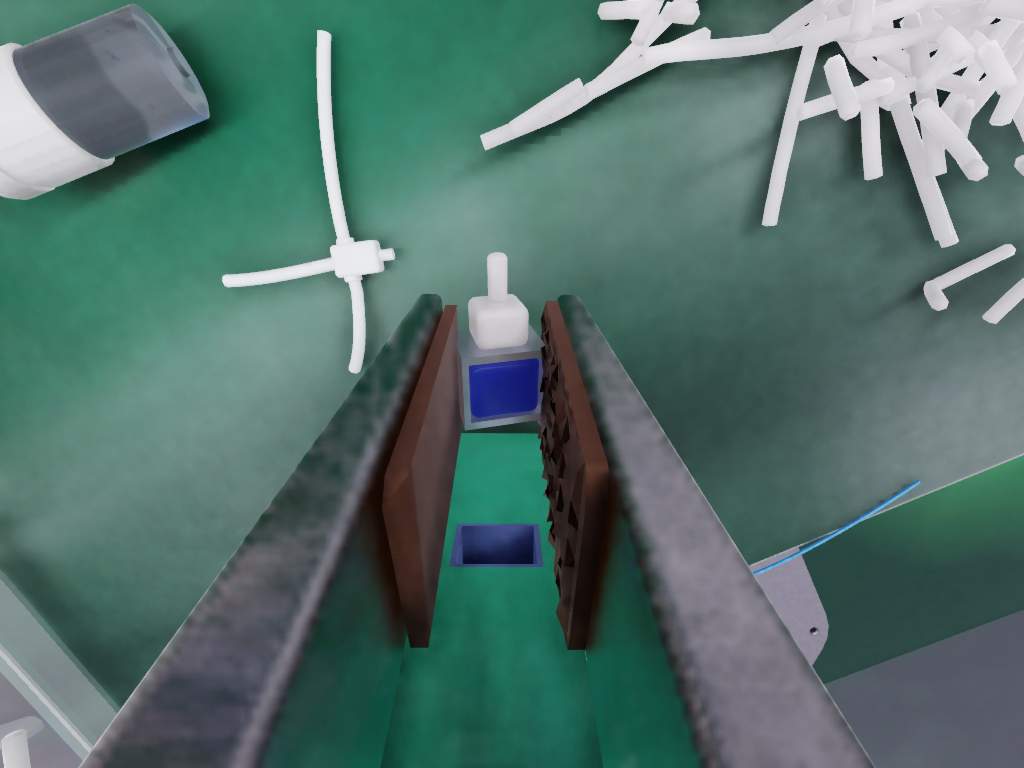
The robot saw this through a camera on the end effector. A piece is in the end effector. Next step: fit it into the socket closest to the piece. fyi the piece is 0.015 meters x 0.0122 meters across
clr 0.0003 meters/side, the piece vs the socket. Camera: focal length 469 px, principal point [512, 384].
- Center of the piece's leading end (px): [498, 407]
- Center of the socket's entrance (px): [497, 543]
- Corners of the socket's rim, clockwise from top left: [461, 525], [533, 525], [537, 564], [455, 563]
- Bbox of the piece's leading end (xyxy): [454, 387, 546, 430]
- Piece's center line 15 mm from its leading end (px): [497, 334]
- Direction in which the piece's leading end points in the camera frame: [-0.01, 0.88, 0.48]
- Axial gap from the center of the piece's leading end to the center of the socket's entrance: 28.7 mm
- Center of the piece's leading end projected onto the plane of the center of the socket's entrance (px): [498, 538]
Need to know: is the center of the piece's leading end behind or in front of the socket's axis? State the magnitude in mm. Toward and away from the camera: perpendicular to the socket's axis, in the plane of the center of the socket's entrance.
1.8 mm behind
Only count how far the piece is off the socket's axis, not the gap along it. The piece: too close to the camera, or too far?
Too far
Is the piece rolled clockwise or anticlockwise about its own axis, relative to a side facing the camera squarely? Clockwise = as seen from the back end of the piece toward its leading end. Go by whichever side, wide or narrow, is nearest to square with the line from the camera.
Anticlockwise
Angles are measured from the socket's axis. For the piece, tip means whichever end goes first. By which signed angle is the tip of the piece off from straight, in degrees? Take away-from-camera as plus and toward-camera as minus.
+13°
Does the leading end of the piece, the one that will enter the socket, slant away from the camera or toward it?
away
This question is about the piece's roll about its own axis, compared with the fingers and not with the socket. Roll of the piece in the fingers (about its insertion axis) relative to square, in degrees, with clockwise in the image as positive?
-15°
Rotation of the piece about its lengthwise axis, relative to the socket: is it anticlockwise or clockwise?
Anticlockwise
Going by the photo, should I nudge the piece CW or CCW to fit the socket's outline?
Nudge it 15° CW.
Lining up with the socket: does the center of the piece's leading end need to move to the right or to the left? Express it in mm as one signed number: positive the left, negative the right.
0.4
